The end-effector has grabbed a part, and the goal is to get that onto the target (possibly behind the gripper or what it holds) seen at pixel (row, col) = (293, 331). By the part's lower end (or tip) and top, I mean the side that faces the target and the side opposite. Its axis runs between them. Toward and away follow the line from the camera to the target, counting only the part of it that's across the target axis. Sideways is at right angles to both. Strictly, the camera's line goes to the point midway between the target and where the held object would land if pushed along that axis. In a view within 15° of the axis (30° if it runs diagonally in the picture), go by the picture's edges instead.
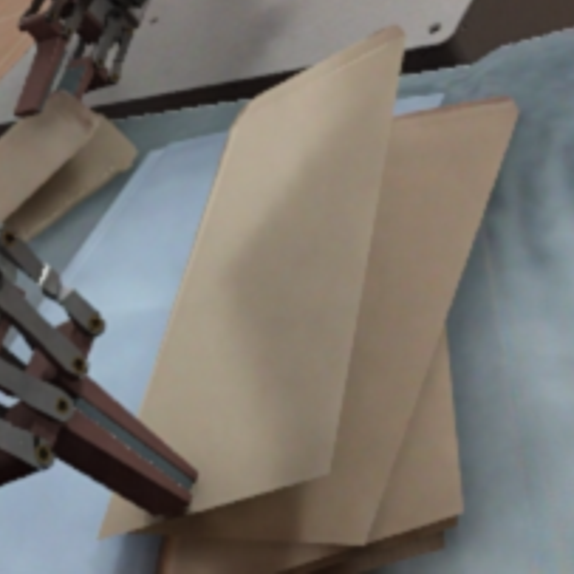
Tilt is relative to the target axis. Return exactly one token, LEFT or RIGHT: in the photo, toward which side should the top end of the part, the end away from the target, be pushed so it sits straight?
RIGHT
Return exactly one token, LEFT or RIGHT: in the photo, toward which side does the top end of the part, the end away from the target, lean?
LEFT
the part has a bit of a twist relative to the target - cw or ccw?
ccw
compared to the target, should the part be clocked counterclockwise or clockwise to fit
clockwise
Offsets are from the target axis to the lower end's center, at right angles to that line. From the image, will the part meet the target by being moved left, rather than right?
No
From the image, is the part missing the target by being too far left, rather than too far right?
Yes
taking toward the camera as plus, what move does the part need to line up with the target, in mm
+14.3 mm
